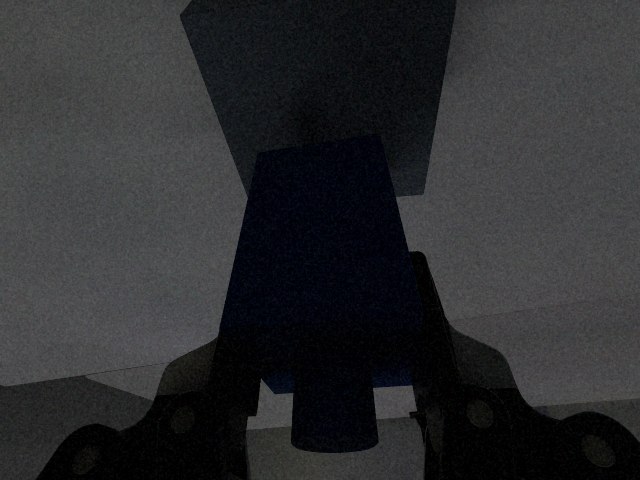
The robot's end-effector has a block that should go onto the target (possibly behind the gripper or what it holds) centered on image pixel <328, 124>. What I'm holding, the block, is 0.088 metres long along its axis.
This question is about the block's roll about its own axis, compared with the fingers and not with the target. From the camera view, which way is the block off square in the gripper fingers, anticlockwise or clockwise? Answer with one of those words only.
anticlockwise
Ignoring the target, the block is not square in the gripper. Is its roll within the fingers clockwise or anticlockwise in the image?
Anticlockwise
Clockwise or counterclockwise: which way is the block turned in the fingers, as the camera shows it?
counterclockwise
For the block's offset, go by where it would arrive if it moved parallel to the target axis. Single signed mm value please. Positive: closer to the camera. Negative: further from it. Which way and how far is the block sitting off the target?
-14
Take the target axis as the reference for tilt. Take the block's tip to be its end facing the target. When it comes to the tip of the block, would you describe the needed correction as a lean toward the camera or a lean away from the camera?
Toward
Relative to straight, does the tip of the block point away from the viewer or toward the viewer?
away
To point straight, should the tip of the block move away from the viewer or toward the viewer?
toward
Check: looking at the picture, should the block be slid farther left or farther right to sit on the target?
Farther right
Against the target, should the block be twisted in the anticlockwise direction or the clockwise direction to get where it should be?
clockwise
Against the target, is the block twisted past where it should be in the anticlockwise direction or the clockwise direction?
anticlockwise
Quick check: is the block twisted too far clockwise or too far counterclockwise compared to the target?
counterclockwise
